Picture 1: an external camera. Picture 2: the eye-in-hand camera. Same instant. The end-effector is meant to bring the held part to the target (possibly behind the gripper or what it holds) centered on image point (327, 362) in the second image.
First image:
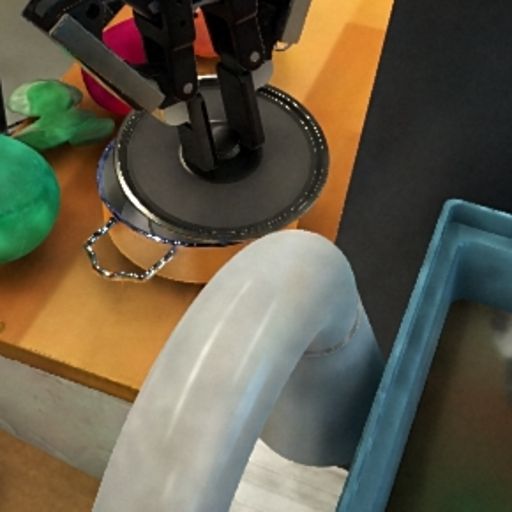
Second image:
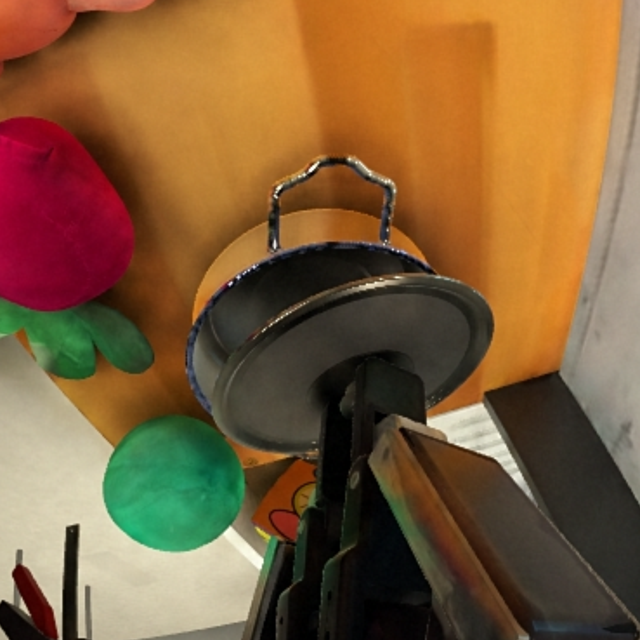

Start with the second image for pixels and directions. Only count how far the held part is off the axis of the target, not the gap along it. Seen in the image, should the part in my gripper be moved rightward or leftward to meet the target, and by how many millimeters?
Leftward, 8.5 mm

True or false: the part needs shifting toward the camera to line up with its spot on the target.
False

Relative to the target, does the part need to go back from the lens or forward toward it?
Back from the lens, 1.5 mm.

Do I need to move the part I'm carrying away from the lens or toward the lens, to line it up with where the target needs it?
I need to move it away from the lens.

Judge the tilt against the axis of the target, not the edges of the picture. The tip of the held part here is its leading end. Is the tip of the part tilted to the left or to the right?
The tip is tilted to the left.

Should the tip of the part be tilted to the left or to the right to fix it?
The tip should be tilted to the right.

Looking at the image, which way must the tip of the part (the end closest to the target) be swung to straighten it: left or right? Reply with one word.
right

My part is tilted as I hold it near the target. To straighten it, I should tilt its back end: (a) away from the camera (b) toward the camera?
b

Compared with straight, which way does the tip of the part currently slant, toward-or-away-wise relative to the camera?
Toward the camera

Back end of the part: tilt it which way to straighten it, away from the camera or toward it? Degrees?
Toward the camera, 10°
